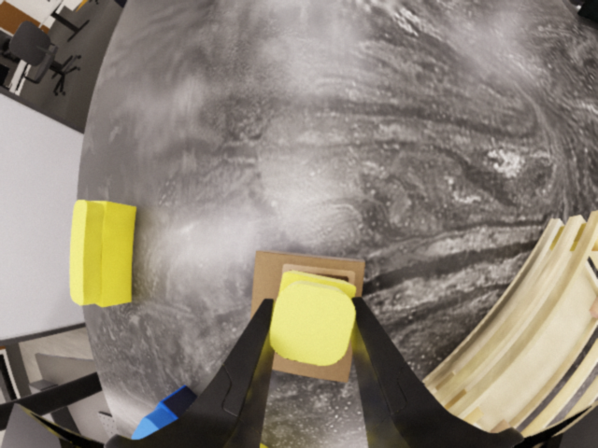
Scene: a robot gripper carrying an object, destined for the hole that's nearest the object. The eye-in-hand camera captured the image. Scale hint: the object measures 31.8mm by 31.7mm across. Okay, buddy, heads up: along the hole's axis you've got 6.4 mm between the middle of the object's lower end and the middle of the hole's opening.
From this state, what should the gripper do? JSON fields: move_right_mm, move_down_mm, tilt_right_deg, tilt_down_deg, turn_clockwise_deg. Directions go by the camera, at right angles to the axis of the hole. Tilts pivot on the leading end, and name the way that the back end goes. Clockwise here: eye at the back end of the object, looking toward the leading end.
{"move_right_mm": 0.2, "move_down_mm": 1.9, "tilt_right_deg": -10, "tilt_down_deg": 4, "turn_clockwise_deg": -6}
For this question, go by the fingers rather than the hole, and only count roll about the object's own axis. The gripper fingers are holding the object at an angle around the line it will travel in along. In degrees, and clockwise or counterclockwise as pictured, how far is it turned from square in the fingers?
12.9 degrees, clockwise
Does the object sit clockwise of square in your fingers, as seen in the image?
Yes
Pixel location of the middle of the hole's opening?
(314, 303)
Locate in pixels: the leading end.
(312, 302)
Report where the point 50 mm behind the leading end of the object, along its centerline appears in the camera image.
(312, 321)
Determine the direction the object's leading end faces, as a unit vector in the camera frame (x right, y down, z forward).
[0.05, 0.16, 0.99]
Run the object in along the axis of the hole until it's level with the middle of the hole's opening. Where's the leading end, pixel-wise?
(314, 300)
